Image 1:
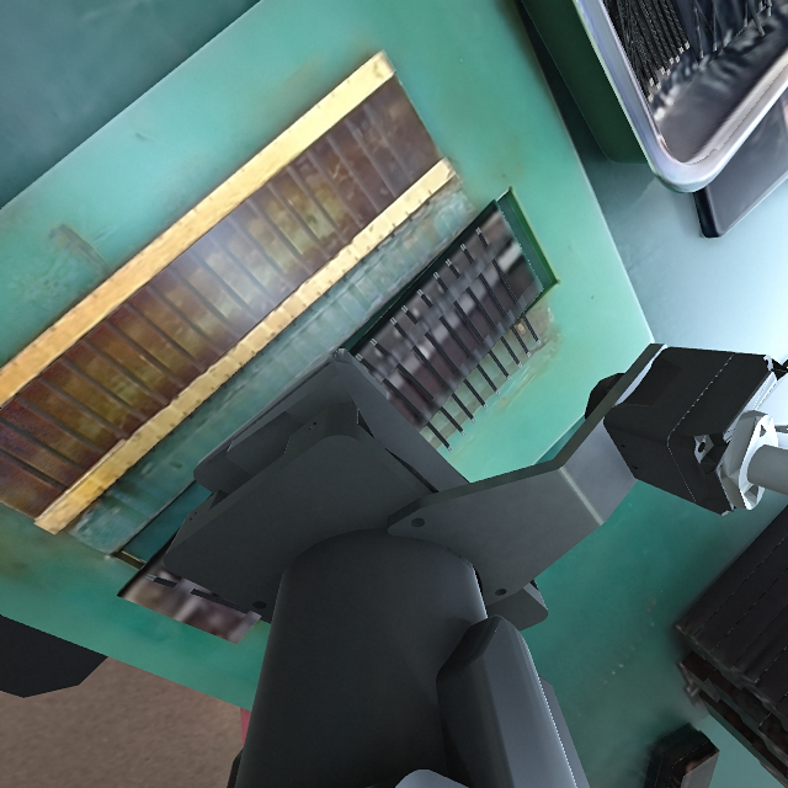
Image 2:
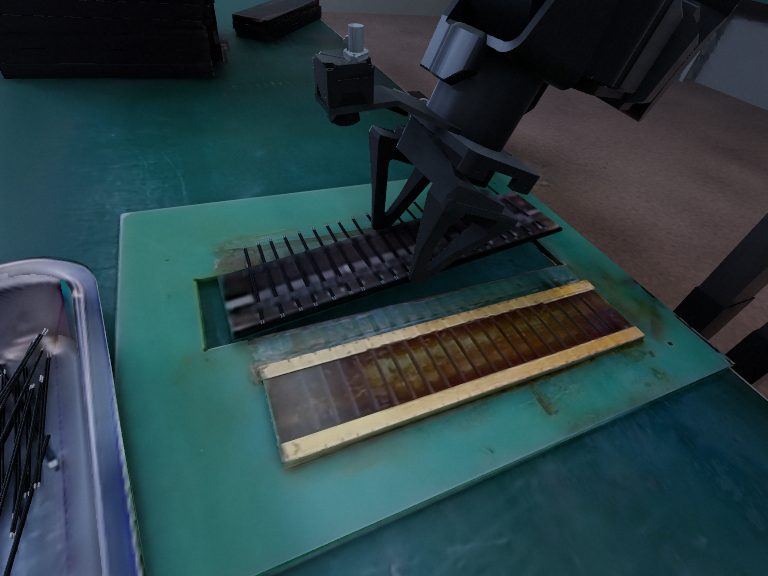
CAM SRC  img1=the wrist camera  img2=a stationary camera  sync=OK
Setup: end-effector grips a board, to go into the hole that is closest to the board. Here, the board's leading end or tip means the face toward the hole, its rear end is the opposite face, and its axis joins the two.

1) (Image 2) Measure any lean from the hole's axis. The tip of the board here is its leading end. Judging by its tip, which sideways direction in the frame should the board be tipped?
Left

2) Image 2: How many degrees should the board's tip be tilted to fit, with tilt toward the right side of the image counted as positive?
-7°

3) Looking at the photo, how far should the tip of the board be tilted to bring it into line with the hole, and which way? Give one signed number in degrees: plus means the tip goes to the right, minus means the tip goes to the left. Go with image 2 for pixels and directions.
-7°

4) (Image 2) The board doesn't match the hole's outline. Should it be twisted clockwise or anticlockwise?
clockwise
